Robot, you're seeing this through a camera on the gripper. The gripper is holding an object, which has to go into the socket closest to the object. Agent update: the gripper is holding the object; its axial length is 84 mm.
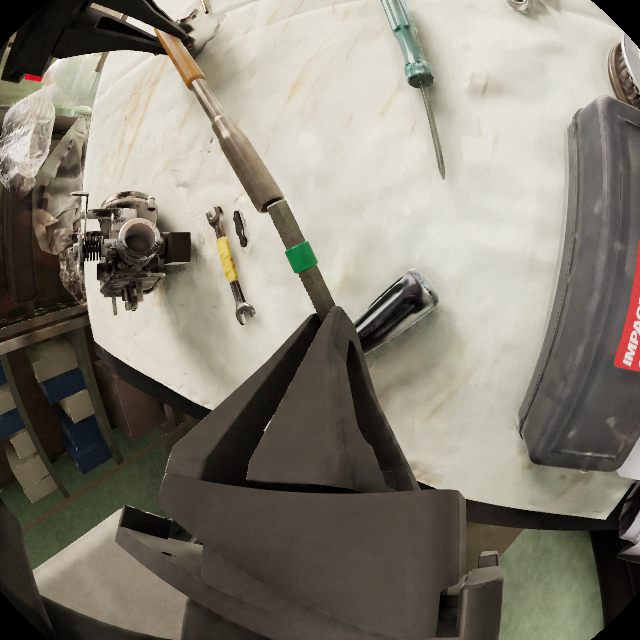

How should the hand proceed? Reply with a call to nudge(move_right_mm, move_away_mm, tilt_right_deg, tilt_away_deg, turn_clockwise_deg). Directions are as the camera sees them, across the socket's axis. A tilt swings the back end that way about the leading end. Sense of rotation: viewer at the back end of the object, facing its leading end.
nudge(-1.6, 2.0, 5, -14, 0)
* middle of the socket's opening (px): (271,204)
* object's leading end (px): (275,203)
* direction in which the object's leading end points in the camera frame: [-0.42, -0.87, -0.27]
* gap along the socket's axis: 1 mm
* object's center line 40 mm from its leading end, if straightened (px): (328,291)
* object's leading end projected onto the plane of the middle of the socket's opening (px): (274,201)
